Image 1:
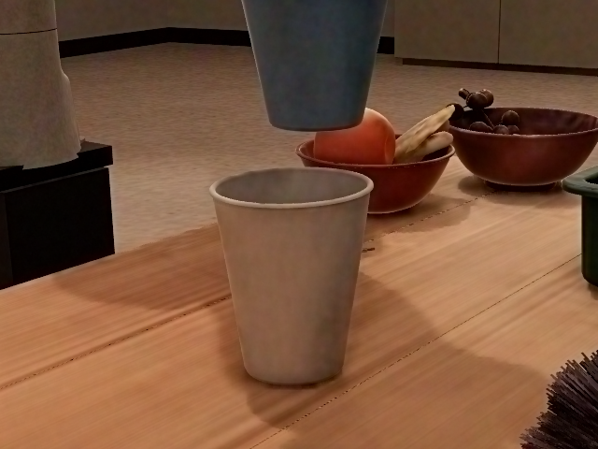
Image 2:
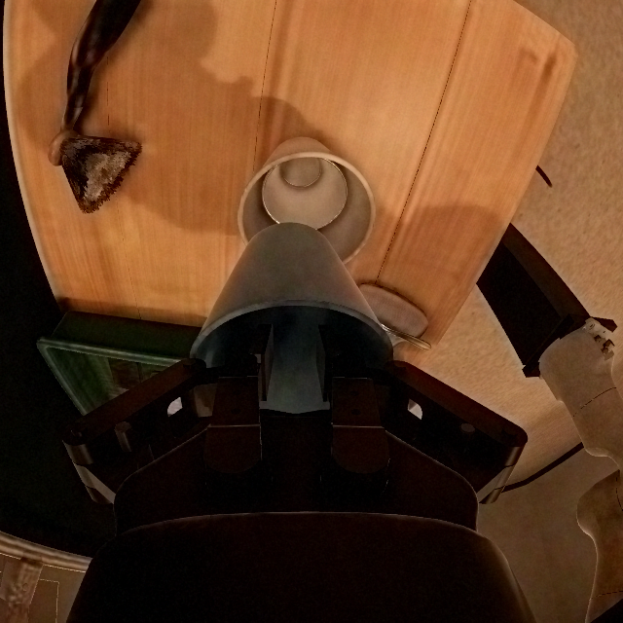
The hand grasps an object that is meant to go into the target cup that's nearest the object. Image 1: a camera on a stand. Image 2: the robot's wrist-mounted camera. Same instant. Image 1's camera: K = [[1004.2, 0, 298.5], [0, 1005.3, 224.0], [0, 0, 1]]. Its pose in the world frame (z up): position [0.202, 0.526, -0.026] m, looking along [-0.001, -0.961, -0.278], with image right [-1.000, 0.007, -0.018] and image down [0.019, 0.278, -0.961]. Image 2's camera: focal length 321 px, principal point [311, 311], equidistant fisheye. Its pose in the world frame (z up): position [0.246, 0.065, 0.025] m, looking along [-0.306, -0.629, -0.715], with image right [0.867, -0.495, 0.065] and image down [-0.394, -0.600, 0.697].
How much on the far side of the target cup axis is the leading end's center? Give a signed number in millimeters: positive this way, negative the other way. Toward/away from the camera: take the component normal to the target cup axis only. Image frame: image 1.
-1

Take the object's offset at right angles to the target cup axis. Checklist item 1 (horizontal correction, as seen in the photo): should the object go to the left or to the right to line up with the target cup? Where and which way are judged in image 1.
Left
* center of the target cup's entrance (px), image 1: [291, 184]
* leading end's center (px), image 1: [315, 124]
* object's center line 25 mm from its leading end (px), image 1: [315, 79]
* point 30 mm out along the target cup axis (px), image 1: [290, 132]
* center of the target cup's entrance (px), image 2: [307, 220]
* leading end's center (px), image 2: [288, 259]
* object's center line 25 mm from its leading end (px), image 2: [289, 287]
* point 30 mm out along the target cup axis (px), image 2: [310, 245]
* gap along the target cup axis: 34 mm
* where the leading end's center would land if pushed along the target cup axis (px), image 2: [288, 229]
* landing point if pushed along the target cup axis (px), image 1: [316, 184]
